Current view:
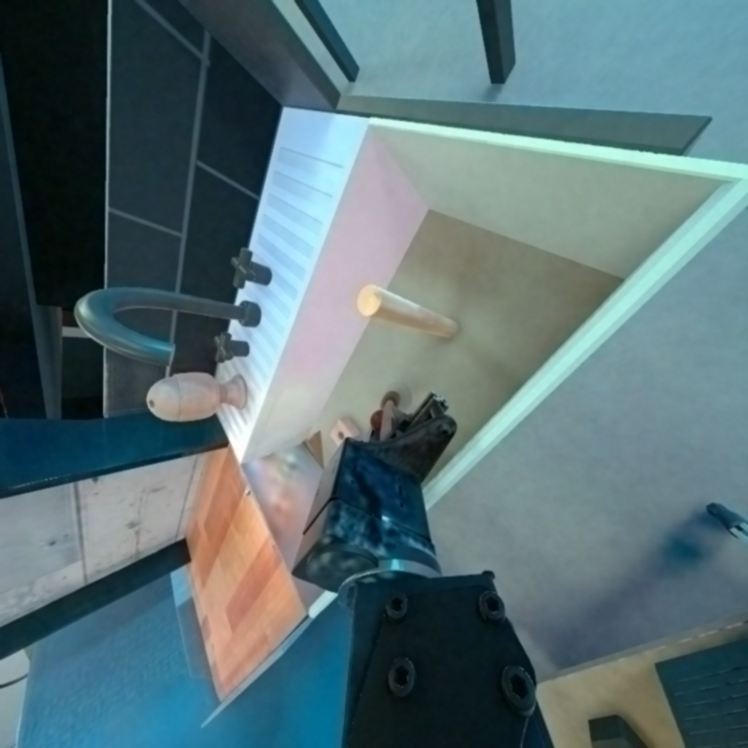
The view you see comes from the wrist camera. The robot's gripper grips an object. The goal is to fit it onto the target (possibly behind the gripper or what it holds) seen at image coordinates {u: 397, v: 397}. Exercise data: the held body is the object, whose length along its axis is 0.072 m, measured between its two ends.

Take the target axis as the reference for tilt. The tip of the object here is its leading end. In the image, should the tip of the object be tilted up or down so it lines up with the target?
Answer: down
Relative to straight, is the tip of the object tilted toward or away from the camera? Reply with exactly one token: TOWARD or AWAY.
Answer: AWAY
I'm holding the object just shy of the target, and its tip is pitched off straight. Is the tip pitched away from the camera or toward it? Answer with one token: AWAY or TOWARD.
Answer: AWAY
